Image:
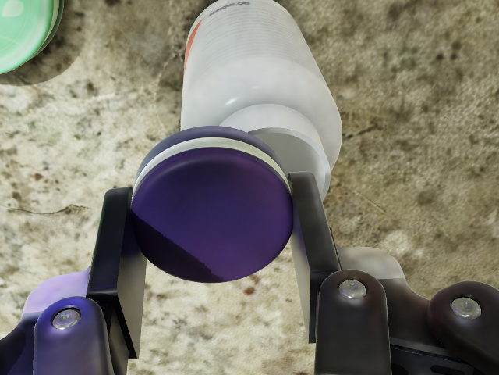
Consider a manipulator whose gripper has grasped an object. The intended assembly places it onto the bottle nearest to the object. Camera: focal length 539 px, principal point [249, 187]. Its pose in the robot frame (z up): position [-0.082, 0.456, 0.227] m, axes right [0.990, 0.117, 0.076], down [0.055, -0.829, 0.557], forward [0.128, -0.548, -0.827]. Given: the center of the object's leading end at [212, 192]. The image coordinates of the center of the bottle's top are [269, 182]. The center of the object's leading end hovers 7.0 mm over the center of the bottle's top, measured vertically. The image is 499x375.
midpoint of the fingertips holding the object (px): [213, 207]
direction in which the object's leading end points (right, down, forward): [-0.07, -0.58, 0.81]
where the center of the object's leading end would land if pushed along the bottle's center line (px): [211, 177]
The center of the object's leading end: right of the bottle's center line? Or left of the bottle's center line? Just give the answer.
left
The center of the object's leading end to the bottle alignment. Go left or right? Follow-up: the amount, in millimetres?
right, 15.6 mm
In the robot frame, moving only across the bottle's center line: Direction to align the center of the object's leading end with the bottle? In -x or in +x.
+x
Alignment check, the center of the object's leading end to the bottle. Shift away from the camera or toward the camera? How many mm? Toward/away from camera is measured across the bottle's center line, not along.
away, 3.6 mm
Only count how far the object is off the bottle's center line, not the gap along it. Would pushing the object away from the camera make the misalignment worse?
No
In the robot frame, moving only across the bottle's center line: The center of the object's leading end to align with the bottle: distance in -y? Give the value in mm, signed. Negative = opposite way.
0.4
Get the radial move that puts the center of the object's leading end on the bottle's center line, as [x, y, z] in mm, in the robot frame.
[16.1, -0.4, 0.0]
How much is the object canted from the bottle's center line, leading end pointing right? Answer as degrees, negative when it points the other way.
0
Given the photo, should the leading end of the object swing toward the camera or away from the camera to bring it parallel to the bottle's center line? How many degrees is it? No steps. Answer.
away, 1°
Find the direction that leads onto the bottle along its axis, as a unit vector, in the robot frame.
[0.00, 0.00, -1.00]
